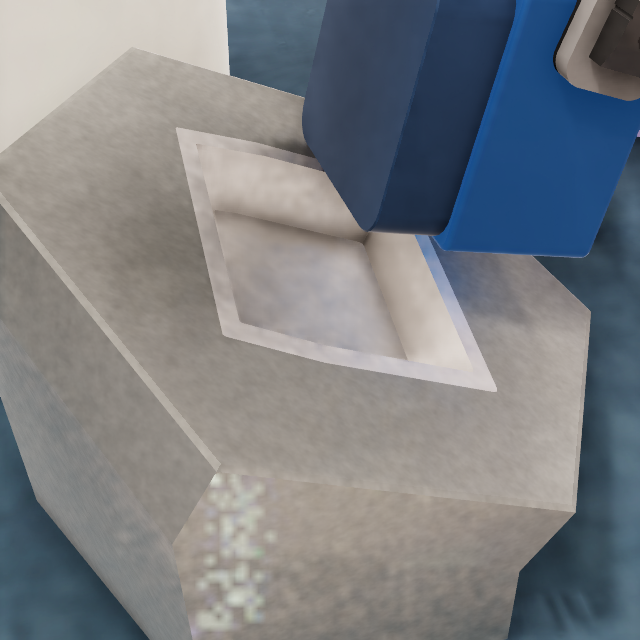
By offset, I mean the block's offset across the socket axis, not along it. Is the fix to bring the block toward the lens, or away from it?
Toward the lens, 31.1 mm.

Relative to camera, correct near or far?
Near

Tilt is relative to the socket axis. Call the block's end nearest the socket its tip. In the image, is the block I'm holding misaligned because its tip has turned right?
Yes

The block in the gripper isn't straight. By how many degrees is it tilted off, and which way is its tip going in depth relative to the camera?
3°, tip toward the camera

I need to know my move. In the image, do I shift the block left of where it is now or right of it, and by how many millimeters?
Left of it, 13.9 mm
